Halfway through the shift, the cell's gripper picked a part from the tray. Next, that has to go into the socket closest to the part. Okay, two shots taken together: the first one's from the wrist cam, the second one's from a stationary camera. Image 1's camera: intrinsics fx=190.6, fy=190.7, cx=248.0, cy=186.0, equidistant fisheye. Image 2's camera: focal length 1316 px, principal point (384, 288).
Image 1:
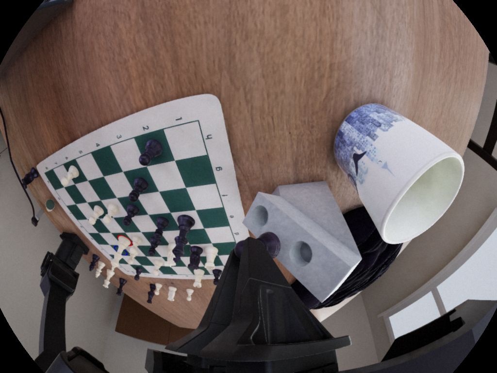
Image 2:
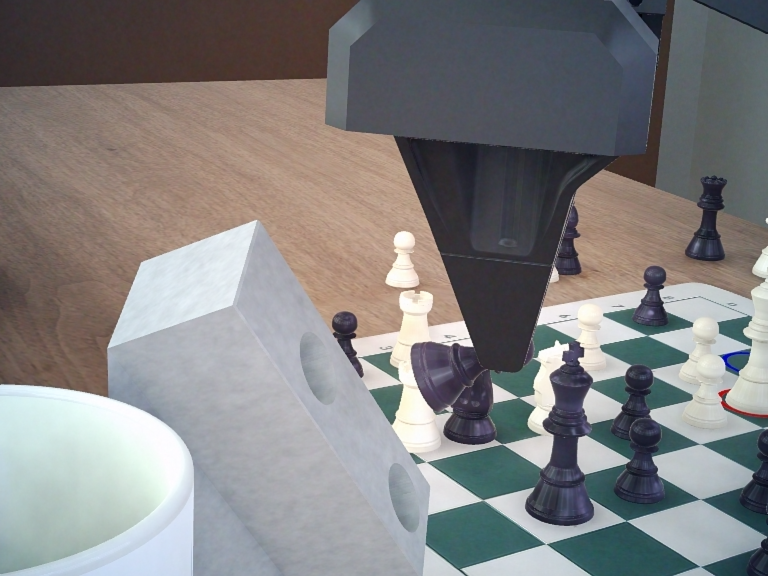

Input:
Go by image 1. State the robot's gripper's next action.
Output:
Tilt the part's tail end 3° toward the top of the picture, pivoting on its leading end. Shift the part 10.5 mm toward the bottom of the picture and 9.0 mm nearer to the camera. Then push it straight in.
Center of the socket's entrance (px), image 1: (300, 253)
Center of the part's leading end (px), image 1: (269, 245)
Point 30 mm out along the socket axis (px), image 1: (278, 258)
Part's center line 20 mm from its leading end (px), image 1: (250, 248)
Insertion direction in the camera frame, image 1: [0.70, 0.17, 0.69]
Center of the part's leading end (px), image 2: (426, 377)
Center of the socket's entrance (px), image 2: (318, 368)
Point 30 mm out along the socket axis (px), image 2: (417, 336)
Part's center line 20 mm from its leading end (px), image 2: (493, 353)
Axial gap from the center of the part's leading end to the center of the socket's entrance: 26.5 mm
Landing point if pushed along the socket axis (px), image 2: (341, 403)
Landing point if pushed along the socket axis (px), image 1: (289, 243)
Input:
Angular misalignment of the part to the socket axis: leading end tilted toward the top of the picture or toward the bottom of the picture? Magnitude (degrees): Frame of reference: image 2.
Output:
3° down
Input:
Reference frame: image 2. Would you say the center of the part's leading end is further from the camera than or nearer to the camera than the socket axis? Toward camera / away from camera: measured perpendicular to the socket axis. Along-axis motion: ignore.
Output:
Further
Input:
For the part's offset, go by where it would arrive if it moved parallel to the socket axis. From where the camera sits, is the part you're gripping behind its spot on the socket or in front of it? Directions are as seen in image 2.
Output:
Behind
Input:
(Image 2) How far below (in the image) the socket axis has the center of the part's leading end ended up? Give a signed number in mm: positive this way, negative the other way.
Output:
+11.3
